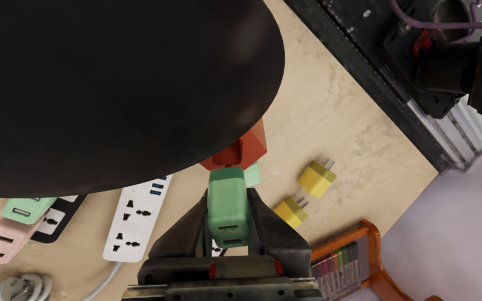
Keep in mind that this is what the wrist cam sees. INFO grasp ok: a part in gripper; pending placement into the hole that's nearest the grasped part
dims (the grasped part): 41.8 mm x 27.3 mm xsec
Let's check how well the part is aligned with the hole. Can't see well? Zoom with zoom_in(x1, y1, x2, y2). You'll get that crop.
zoom_in(150, 100, 300, 250)
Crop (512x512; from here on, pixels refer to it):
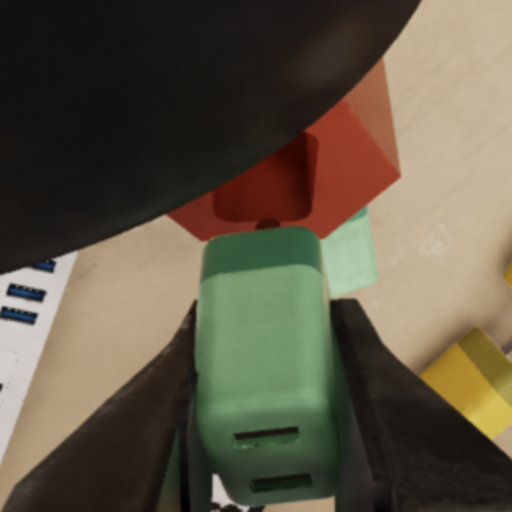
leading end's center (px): (272, 236)
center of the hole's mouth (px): (262, 180)
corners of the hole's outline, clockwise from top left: (205, 130), (320, 130), (310, 221), (214, 222)
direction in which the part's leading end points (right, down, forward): [-0.04, -0.65, 0.76]
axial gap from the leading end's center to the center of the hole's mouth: 15.5 mm
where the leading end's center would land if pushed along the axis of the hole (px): (271, 187)
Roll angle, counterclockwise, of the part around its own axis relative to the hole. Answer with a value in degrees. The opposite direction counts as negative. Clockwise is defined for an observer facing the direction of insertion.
+11
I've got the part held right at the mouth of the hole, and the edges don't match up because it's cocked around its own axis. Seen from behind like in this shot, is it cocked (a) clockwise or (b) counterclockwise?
b
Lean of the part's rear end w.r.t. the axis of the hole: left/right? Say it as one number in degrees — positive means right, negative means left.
-1
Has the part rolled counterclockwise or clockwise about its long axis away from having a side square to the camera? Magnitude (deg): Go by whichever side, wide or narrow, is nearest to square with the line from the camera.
10° counterclockwise
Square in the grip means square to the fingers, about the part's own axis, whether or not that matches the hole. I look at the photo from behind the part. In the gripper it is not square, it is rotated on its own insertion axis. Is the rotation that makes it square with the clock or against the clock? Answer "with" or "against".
with
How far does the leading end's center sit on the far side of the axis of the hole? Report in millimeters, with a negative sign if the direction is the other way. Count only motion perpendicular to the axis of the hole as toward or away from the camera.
+3.7
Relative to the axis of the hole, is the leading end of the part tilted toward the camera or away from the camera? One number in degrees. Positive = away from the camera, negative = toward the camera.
+14
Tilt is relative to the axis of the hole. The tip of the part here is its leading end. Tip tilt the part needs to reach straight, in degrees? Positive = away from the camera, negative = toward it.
-14°
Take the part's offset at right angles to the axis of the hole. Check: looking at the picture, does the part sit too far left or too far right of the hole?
Too far right
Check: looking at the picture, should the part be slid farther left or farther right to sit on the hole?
Farther left
